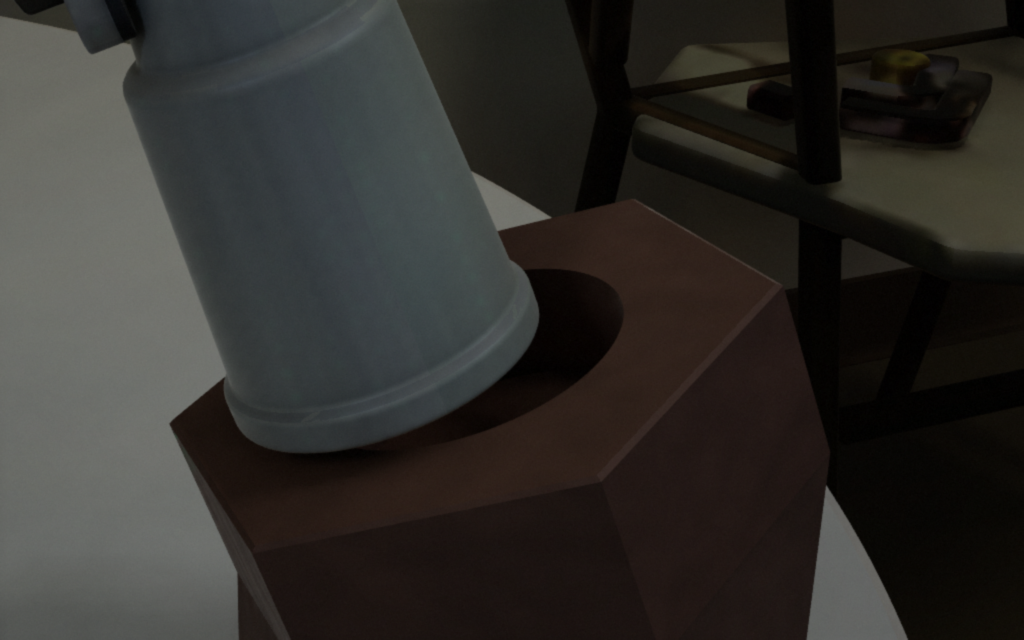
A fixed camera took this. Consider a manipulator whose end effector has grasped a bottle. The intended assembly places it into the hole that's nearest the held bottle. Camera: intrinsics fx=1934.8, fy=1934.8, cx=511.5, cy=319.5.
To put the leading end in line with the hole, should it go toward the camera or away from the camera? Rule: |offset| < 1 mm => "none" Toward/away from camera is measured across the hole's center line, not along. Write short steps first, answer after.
Leading end at (387, 362), hole at (462, 354)
Gap along the axis ≈ 3.9 mm
Pushed straight in, it lands at (396, 384)
Its miss has a component of 5.2 px toward the camera
Scale that way ≈ 3.05 px/mm
Offset = 5.2 / 3.05 = 1.7 mm
=> Away
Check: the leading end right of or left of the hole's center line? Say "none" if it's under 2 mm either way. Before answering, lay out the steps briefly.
Leading end at (387, 362), hole at (462, 354)
Gap along the axis ≈ 3.9 mm
Pushed straight in, it lands at (396, 384)
Its miss has a component of 73.2 px left
Scale that way ≈ 6.91 px/mm
Offset = 73.2 / 6.91 = 10.6 mm
=> Left
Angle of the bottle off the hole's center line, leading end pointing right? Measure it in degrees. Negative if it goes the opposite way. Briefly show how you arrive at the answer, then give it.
Leading end at (387, 362)
50 mm back along its center line: (259, 46)
If it were straight, that would be at (262, 45)
The difference has a component of 3.1 px left
At about 7.58 px/mm, that's 3.1 / 7.58 = 0.4 mm
Its rear end leans asin(0.4 / 50) = 0° that way
=> 0
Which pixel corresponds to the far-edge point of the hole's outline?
(435, 291)
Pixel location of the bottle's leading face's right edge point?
(537, 304)
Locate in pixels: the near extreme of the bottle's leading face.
(411, 433)
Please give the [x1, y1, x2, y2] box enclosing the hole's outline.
[305, 268, 623, 449]
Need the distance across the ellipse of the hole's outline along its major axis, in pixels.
335 px
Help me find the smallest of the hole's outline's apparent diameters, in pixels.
148 px
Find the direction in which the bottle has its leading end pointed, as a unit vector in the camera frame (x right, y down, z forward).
[0.31, 0.85, 0.43]
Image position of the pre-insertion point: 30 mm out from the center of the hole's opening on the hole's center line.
(395, 171)
